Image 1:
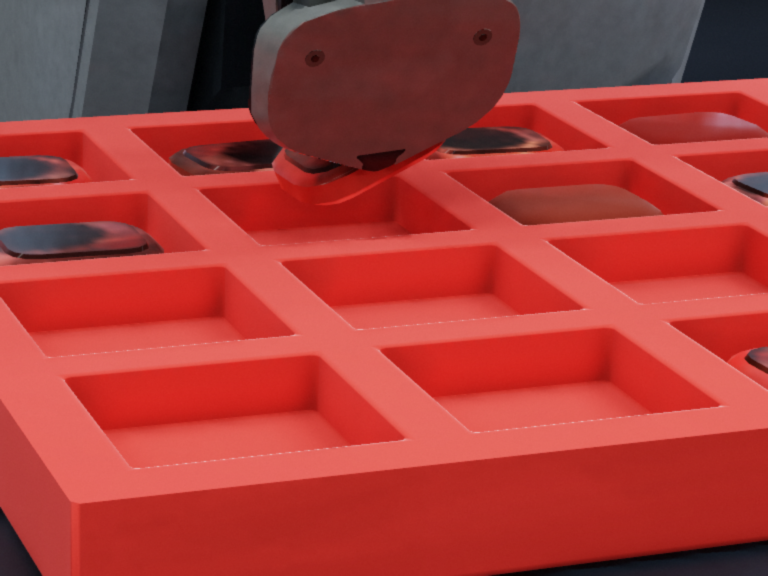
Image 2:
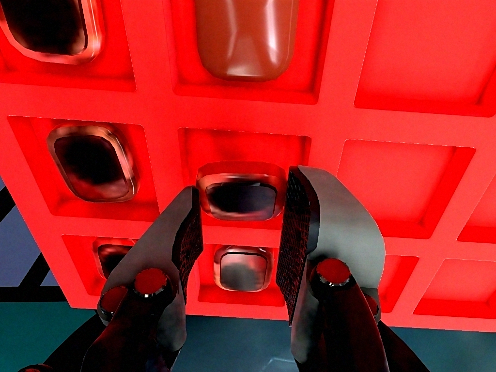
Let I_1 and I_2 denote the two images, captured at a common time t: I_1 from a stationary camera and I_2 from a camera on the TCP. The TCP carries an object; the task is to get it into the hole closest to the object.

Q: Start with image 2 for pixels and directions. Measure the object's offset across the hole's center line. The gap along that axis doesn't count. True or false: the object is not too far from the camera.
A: True
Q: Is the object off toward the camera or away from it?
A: toward
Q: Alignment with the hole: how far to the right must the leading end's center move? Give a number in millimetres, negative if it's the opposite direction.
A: 0.6
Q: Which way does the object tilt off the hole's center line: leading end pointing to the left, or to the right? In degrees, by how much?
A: Left, 2°
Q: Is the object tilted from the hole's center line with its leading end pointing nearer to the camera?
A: Yes
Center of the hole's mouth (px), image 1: (332, 208)
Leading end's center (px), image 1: (368, 164)
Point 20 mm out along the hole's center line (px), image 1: (334, 124)
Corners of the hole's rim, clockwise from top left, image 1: (191, 187), (396, 174), (479, 229), (262, 244)
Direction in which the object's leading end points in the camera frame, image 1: [0.35, 0.84, 0.43]
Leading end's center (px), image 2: (242, 182)
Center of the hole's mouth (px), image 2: (243, 185)
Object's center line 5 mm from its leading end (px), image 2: (242, 194)
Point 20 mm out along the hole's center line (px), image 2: (241, 217)
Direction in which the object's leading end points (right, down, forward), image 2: [0.01, -0.89, 0.46]
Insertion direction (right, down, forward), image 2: [0.02, -0.62, 0.79]
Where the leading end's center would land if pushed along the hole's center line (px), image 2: (243, 168)
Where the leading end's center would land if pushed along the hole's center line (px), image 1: (367, 205)
